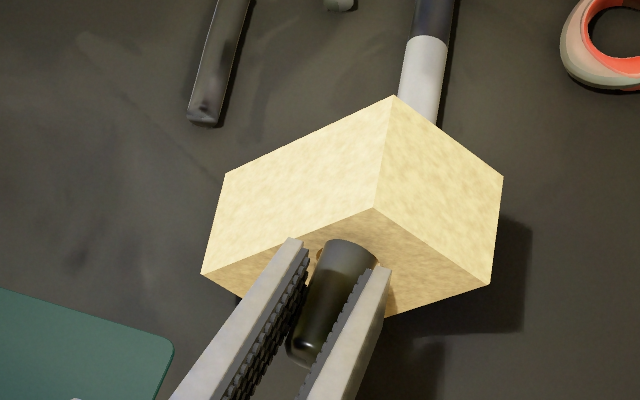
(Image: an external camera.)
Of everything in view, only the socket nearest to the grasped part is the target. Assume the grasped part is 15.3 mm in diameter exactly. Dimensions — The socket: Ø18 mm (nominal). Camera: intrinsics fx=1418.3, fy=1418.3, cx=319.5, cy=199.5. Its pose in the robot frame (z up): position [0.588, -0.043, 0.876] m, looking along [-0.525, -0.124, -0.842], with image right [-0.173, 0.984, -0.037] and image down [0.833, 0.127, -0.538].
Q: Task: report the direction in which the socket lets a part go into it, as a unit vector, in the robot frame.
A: [-1.00, 0.00, 0.00]

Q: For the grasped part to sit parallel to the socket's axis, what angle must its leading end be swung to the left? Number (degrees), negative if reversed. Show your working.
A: Leading end at [350, 255]
30 mm back along its center line: [310, 348]
If it were straight, that would be at [331, 352]
The difference has a component of 21.7 px to the left
At about 3.81 px/mm, that's 21.7 / 3.81 = 5.7 mm
Its tail end leans asin(5.7 / 30) = 11° that way, so its leading end points to the right
Answer: 11

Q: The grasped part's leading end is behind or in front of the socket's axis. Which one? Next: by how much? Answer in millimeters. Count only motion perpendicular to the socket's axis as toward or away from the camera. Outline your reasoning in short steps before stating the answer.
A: Leading end at [350, 255], socket at [348, 261]
Gap along the axis ≈ 2.1 mm
Pushed straight in, it lands at [351, 248]
Its miss has a component of 13.5 px toward the viewer
Scale that way ≈ 1.8 px/mm
Offset = 13.5 / 1.8 = 7.5 mm
Answer: In front, 7.5 mm

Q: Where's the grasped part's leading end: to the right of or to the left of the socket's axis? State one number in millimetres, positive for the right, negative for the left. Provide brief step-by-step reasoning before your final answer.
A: Leading end at [350, 255], socket at [348, 261]
Gap along the axis ≈ 2.1 mm
Pushed straight in, it lands at [351, 248]
Its miss has a component of 1.2 px to the right
Scale that way ≈ 3.62 px/mm
Offset = 1.2 / 3.62 = 0.3 mm
Answer: 0.3

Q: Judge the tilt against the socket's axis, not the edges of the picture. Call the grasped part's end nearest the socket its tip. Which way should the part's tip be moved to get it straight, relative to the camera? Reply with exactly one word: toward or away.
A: away

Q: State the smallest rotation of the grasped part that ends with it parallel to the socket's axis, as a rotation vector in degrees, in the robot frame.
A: [0, -1, 11]

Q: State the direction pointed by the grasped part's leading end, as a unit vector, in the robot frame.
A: [-0.98, 0.19, 0.02]

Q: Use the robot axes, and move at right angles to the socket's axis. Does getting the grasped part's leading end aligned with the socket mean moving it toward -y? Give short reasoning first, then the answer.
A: Move to the right ≈ -0.3 mm, along [0.00, 0.99, -0.11]
Move away from the viewer ≈ 7.5 mm, along [0.00, -0.11, -0.99]
y: -0.3 × 0.99 + 7.5 × -0.11 = -1.1 mm
Answer: Yes

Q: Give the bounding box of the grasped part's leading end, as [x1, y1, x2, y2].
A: [324, 238, 376, 270]

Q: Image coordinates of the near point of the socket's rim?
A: [351, 245]

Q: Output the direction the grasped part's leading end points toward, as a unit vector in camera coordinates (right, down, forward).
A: [0.36, -0.80, 0.47]

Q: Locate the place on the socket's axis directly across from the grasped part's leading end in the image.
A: [346, 268]
